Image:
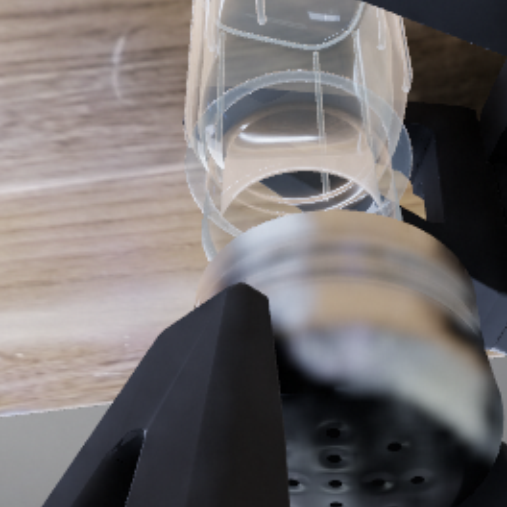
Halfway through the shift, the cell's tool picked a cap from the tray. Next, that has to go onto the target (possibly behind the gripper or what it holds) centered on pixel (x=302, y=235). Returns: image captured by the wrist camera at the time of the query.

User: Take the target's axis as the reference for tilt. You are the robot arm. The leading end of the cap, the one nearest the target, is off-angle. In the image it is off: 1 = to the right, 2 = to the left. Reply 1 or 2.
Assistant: 1
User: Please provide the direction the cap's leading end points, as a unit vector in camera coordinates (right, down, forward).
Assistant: [0.02, -0.60, 0.80]
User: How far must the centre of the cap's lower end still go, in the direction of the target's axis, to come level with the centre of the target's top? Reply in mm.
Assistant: 22.3 mm
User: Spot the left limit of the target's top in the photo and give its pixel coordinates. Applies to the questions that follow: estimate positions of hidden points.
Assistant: (201, 243)
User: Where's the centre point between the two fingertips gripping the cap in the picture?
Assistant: (342, 384)
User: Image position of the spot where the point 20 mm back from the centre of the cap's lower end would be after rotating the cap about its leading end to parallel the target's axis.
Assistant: (349, 471)
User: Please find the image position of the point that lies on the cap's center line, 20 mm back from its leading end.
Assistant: (335, 470)
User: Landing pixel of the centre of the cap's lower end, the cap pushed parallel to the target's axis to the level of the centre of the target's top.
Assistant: (324, 191)
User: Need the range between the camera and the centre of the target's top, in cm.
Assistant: 11.6 cm
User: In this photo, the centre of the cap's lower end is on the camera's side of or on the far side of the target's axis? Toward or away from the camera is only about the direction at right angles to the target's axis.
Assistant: camera's side
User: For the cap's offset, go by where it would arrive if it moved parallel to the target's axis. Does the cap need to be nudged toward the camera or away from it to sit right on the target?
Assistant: Away from it
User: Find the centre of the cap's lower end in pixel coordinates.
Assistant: (335, 313)
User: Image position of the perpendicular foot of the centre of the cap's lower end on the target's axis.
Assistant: (308, 359)
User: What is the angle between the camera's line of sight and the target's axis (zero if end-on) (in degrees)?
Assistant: 44 degrees
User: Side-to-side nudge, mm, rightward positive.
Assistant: -3.6 mm
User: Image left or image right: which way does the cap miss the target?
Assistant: Image right
